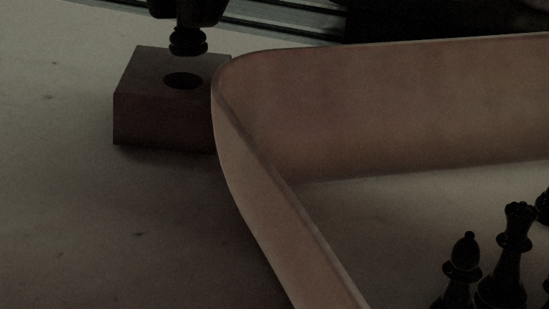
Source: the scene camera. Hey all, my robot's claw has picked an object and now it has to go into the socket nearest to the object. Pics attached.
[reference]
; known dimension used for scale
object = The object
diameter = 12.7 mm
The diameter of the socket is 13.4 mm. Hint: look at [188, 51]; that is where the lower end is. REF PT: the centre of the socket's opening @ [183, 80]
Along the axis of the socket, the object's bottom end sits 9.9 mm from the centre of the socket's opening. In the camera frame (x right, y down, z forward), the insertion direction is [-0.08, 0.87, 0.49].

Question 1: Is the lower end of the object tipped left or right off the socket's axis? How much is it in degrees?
6° right
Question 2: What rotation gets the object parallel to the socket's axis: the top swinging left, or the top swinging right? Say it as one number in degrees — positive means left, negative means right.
-6
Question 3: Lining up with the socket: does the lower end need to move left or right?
left
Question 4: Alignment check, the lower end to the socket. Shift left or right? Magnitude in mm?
1.3 mm left
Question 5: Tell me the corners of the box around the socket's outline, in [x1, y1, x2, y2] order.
[162, 72, 203, 89]
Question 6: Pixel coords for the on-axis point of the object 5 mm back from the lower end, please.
[187, 36]
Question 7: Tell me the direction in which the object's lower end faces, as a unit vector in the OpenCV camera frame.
[0.02, 0.91, 0.41]
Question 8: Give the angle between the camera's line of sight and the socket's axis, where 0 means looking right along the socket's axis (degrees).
65
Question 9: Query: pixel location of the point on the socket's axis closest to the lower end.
[184, 53]
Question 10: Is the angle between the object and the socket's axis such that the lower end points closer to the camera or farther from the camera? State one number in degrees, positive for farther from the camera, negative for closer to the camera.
-5
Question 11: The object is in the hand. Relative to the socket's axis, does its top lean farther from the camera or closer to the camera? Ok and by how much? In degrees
5° farther
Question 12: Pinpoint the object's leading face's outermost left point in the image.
[168, 52]
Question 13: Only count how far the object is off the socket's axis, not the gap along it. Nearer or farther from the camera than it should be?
farther
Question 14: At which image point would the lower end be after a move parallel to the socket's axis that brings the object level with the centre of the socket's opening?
[187, 78]
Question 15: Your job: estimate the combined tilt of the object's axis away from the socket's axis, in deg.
8
